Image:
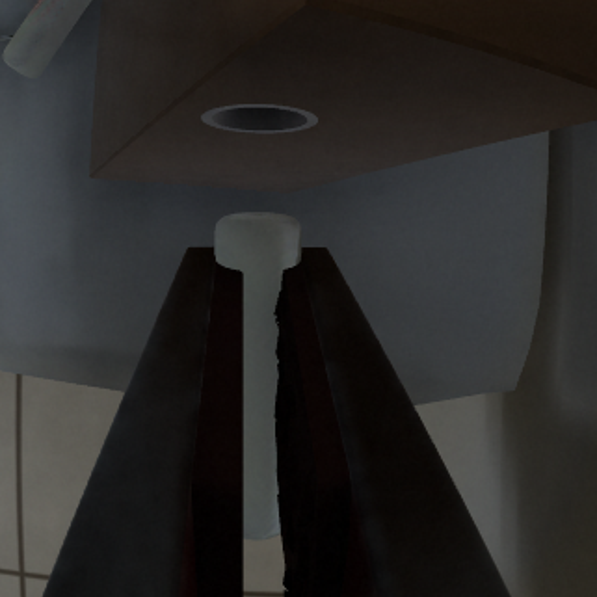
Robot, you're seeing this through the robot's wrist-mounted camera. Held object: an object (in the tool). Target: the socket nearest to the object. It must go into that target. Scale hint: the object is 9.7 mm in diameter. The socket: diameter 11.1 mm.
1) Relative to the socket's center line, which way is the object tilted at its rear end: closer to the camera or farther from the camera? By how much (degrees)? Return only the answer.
farther, 12°
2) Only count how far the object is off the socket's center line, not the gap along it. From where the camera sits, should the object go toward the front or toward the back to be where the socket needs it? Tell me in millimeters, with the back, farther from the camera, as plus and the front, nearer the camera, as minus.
+2.0 mm
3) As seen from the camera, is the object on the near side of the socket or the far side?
near
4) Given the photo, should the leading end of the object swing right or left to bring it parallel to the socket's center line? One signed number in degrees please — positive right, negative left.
1
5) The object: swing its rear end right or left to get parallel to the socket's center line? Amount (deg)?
left, 1°
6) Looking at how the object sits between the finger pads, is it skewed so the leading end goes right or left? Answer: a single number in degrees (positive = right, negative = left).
0
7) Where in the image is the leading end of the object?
(258, 215)
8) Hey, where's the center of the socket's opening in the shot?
(259, 119)
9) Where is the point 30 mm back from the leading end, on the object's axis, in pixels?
(256, 459)
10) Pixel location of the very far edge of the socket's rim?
(259, 130)
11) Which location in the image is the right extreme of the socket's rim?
(307, 121)
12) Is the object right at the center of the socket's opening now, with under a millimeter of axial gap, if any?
no
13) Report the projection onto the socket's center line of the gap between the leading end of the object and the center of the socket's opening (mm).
11.5 mm
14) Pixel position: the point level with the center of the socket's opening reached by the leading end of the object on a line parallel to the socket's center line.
(260, 115)
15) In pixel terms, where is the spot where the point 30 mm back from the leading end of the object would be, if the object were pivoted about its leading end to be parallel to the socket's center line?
(251, 479)
